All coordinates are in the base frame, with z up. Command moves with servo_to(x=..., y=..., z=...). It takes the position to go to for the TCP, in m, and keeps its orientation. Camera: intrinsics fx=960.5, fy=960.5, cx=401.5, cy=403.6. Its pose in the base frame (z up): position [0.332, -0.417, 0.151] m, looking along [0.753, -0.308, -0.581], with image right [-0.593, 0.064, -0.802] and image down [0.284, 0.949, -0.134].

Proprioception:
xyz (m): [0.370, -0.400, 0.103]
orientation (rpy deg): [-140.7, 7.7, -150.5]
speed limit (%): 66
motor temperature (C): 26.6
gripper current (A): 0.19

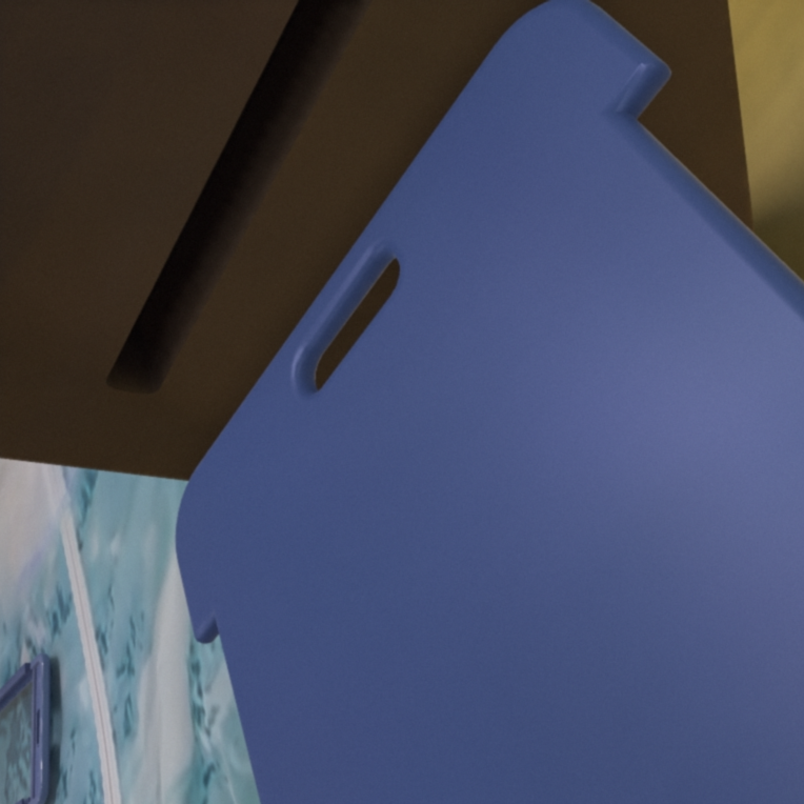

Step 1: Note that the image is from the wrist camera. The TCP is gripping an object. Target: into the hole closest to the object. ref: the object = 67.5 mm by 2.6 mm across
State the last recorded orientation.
[-140.7, 7.7, -150.5]
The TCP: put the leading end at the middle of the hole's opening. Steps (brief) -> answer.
Now at [0.370, -0.400, 0.103]
Move by [0.014, -0.020, 0.002]
x: 0.370 + 0.014 = 0.384
y: -0.400 - 0.020 = -0.420
z: 0.103 + 0.002 = 0.105
=> servo_to(x=0.384, y=-0.420, z=0.105)
